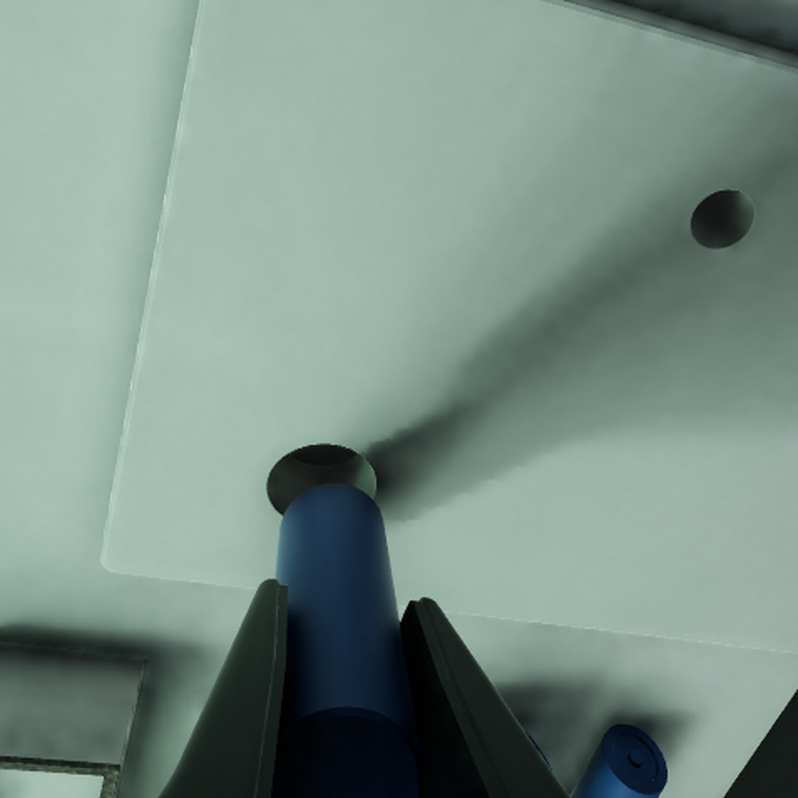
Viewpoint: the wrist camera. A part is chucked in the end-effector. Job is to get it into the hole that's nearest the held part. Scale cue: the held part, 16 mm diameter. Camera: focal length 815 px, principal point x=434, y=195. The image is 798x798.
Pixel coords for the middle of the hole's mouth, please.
x=321, y=486
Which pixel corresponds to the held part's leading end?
x=332, y=532
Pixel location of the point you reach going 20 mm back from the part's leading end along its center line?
x=334, y=608
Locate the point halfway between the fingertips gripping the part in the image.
x=336, y=608
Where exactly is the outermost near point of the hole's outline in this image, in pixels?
x=322, y=444
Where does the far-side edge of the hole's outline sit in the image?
x=321, y=527
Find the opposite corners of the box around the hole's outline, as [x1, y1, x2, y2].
[267, 444, 375, 526]
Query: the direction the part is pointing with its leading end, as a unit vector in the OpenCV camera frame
[-0.14, -0.08, 0.99]
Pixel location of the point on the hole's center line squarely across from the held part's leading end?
x=321, y=512
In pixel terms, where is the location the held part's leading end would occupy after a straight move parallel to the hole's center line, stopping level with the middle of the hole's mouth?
x=332, y=506
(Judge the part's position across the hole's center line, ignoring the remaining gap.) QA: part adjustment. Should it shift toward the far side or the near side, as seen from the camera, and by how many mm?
Near side, 4.1 mm
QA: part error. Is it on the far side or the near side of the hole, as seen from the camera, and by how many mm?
Far side, 4.1 mm
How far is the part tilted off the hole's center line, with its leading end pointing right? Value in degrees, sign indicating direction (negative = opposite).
-1.1
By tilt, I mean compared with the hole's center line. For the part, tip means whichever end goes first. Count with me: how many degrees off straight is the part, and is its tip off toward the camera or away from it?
19.9 degrees, away from the camera.
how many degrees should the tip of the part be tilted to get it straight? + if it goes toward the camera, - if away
+19.9°
